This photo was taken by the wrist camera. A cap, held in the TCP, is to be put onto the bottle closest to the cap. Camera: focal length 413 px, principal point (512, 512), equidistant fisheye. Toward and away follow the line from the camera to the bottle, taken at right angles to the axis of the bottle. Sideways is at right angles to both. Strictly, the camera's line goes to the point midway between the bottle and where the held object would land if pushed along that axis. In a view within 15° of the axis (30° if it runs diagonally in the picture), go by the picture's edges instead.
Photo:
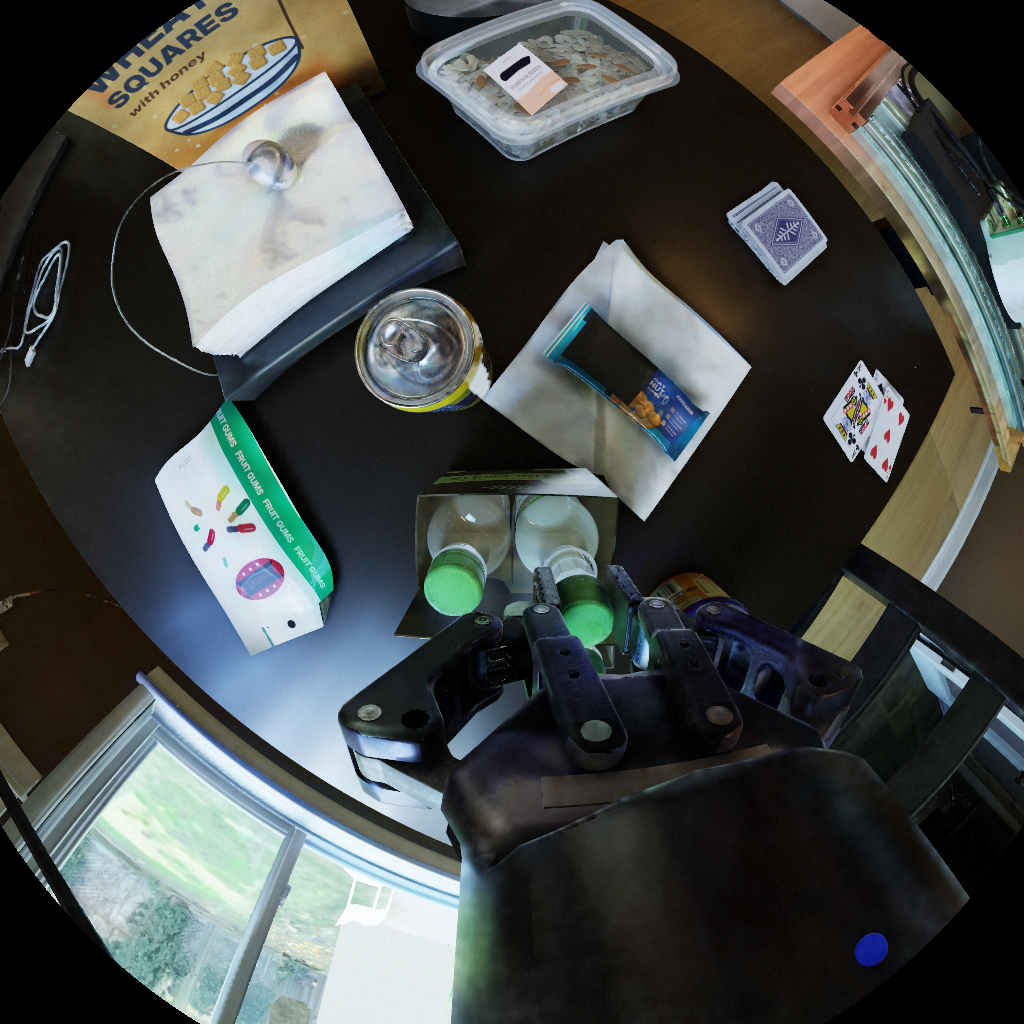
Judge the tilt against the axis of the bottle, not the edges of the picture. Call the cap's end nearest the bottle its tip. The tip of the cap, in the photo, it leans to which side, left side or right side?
right
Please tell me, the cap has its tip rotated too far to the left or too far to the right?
Too far to the right.
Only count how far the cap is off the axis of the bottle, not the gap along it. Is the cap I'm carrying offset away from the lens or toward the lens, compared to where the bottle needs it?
It's offset away from the lens.
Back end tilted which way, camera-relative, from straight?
Away from the camera.
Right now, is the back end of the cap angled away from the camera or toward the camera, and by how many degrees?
Away from the camera, 8 degrees
